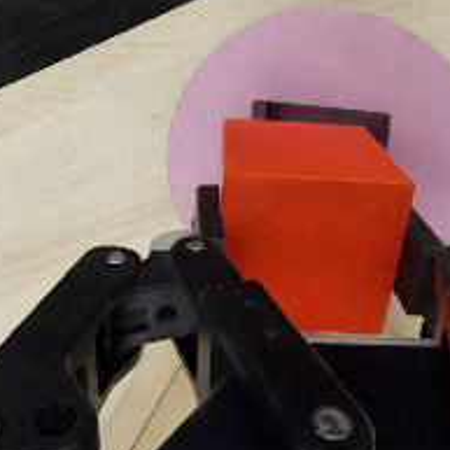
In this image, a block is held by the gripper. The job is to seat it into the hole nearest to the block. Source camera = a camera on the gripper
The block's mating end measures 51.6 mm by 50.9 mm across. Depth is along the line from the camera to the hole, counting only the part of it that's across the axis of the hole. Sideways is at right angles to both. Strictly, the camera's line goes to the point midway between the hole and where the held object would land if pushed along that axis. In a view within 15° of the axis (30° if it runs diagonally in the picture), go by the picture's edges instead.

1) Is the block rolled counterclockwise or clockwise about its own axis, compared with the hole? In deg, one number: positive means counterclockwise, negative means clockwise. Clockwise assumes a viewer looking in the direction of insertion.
-1
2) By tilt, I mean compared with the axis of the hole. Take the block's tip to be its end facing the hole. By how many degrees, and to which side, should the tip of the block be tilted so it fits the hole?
19° to the right
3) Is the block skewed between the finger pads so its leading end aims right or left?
Right
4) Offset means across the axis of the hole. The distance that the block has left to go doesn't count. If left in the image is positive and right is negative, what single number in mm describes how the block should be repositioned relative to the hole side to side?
-5.6 mm
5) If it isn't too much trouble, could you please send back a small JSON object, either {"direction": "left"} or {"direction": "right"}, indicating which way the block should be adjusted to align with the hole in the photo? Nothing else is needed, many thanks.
{"direction": "right"}
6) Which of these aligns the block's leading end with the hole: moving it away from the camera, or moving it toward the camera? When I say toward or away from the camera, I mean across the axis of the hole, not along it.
Toward
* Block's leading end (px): (286, 185)
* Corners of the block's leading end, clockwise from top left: (222, 116), (365, 125), (344, 248), (214, 240)
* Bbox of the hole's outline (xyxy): [241, 99, 393, 246]
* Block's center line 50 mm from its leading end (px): (305, 256)
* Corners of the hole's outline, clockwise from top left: (252, 99), (393, 113), (372, 246), (241, 223)
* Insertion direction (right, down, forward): [0.32, -0.23, 0.92]
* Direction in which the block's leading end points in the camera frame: [0.03, -0.37, 0.93]
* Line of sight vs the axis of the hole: 16°
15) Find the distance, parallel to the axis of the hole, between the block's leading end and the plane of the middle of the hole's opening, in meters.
Hard to tell from this far: probably 0.0040 to 0.0260 m. A closer look would settle it.
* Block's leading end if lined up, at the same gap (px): (306, 181)
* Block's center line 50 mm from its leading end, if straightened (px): (254, 231)
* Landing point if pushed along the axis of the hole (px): (292, 176)
